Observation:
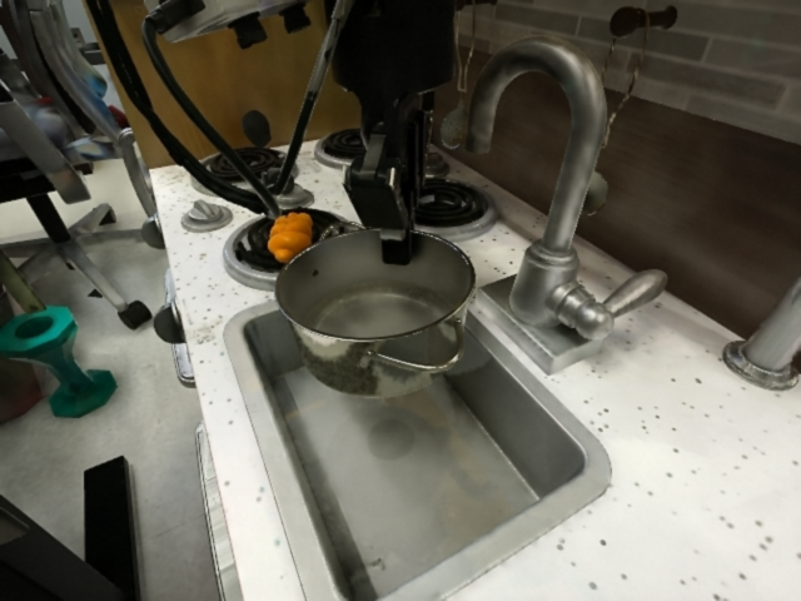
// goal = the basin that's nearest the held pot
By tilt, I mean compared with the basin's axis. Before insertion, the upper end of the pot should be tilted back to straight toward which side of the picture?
Right
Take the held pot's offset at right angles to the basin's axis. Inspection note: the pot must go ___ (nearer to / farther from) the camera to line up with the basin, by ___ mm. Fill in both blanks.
Nearer to, 31.5 mm
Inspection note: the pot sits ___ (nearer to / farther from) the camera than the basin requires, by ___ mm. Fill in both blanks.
Farther from, 31.5 mm
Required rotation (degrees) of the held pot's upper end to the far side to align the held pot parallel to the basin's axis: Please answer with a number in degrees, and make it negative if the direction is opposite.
-3
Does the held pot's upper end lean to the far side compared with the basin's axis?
Yes
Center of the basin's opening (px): [390, 381]
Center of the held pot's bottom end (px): [382, 342]
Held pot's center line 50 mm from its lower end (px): [376, 288]
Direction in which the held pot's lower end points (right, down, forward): [0.05, 0.79, 0.61]
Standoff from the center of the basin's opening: 7.0 mm
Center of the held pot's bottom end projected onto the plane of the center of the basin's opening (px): [382, 349]
